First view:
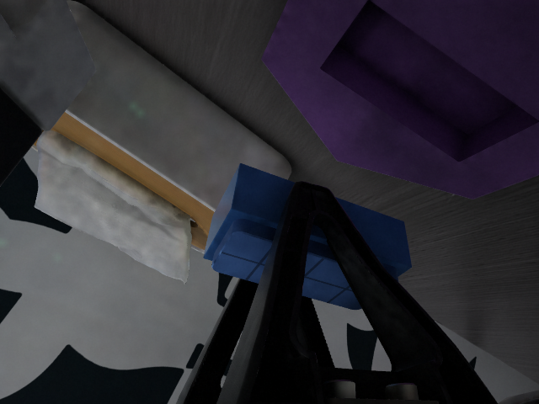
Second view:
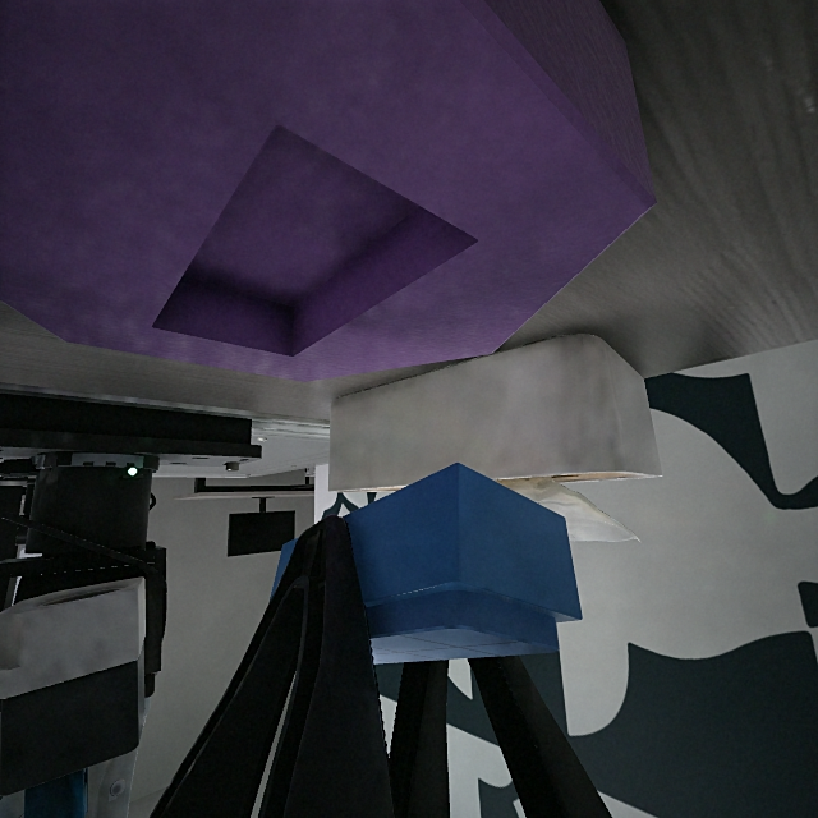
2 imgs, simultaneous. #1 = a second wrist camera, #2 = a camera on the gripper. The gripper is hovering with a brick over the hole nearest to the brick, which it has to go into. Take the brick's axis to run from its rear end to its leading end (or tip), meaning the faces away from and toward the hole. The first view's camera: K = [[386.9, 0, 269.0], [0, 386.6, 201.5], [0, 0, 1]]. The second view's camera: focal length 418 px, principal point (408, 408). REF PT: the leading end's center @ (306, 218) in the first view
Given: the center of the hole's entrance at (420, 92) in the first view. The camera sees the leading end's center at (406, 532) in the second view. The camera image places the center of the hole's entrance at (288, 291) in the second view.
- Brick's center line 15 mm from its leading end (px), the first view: (305, 252)
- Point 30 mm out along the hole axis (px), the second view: (284, 447)
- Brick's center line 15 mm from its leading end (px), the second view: (402, 601)
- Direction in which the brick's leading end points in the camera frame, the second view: [0.06, -0.80, 0.60]
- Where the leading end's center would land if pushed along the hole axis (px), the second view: (399, 342)
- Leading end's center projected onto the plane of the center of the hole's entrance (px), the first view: (350, 126)

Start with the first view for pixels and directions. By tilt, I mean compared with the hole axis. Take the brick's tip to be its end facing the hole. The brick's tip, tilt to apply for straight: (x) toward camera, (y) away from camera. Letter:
x

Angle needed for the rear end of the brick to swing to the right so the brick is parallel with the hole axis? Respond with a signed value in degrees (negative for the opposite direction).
-20

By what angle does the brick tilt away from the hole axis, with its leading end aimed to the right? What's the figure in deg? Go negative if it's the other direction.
-20

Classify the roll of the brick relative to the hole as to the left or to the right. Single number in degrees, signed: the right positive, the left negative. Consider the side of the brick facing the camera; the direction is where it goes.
-1

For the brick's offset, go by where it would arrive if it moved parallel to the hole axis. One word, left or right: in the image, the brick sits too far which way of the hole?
left

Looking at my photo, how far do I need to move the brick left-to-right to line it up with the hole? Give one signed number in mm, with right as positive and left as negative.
+18.5 mm

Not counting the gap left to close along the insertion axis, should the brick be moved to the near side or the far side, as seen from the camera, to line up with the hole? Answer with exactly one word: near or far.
near

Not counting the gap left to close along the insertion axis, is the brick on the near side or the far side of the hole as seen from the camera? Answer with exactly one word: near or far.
far
